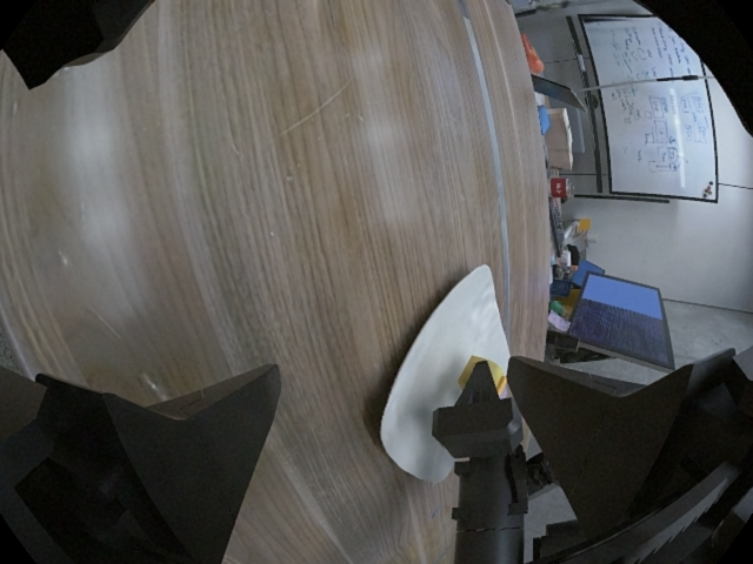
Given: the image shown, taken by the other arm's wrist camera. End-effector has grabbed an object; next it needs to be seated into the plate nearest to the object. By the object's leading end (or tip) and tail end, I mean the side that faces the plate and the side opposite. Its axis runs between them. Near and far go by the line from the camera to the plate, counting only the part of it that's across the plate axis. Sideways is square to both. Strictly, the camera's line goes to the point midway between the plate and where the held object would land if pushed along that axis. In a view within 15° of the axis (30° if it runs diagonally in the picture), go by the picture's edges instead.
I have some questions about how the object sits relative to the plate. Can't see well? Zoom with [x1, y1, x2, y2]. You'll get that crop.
[260, 130, 620, 490]
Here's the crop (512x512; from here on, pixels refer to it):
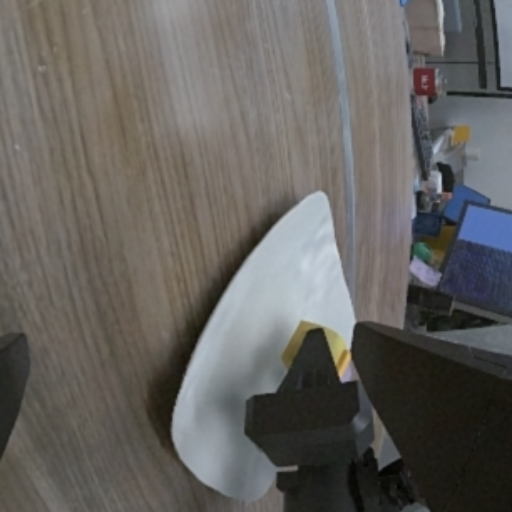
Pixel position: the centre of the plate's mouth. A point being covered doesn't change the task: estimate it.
[282, 361]
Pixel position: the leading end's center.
[300, 359]
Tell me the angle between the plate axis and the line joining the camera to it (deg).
65.1
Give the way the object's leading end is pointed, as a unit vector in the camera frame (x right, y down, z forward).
[-0.71, -0.12, 0.70]
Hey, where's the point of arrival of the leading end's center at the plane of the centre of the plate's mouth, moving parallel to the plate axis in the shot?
[288, 355]
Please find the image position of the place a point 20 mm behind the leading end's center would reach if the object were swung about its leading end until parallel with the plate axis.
[323, 367]
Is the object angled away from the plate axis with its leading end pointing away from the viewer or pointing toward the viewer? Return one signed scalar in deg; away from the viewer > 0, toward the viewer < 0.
-0.6
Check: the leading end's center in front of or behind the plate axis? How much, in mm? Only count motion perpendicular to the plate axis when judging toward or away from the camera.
Unclear from this view: probably between 4.0 mm behind and 17.0 mm behind. I'd look again from closer, or from another side.
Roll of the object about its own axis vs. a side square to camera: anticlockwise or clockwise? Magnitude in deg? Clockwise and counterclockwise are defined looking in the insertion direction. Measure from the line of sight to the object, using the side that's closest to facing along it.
22.5° clockwise
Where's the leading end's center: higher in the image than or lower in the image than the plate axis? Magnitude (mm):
5.7 mm higher
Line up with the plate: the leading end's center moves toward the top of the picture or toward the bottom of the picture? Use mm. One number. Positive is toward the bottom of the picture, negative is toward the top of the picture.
5.7
